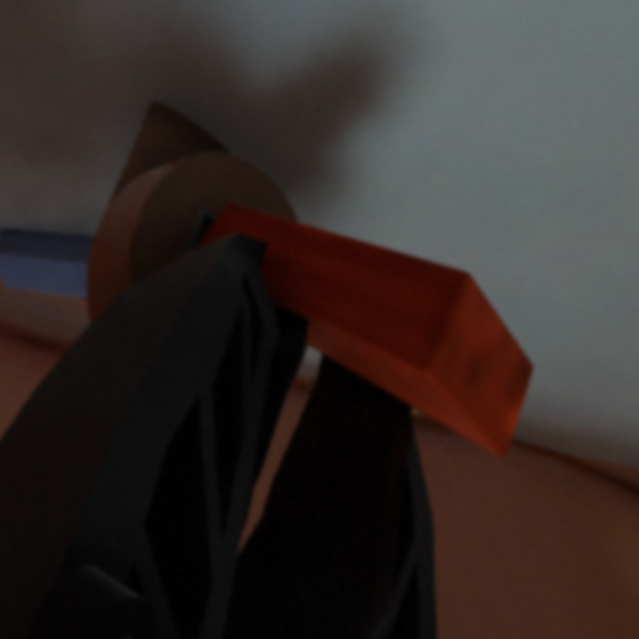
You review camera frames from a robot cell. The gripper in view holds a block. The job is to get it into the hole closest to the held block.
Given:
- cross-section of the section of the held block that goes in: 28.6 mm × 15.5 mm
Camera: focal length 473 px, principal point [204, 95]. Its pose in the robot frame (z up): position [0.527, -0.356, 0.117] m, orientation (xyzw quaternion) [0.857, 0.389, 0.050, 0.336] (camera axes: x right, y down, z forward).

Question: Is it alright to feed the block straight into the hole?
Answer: Not yet. Swing the block's tail end 19° toward the top of the picture and 8° further from the camera, pivoting on its leading end. Roll it 8° anticlockwise, as seen from its tail end. Move the block 0.29 cm toward the bottom of the picture and 0.11 cm further from the camera. Then slide it straight in.
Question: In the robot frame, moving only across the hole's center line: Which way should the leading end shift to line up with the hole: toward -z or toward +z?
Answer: +z
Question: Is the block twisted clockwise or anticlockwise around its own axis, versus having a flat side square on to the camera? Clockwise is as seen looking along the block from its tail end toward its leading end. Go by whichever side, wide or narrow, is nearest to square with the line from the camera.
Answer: Clockwise
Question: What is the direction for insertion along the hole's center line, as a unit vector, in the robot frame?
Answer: [-0.01, -0.98, -0.21]
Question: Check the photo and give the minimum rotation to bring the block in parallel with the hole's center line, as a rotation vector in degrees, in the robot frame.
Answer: [-20, -1, 3]
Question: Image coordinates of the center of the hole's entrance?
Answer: [236, 272]
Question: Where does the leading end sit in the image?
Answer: [242, 260]
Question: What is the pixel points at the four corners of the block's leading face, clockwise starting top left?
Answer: [226, 199], [288, 266], [257, 318], [188, 252]
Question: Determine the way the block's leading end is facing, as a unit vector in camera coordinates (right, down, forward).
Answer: [-0.54, 0.02, 0.84]
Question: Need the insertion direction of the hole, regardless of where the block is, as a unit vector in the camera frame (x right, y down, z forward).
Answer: [-0.65, 0.32, 0.68]
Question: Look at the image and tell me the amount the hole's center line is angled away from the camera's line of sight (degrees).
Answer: 45
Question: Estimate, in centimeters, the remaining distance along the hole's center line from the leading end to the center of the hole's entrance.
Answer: 0.36 cm
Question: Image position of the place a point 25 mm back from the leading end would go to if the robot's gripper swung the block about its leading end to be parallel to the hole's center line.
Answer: [325, 249]
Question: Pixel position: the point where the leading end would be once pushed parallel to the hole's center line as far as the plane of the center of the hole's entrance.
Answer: [232, 261]
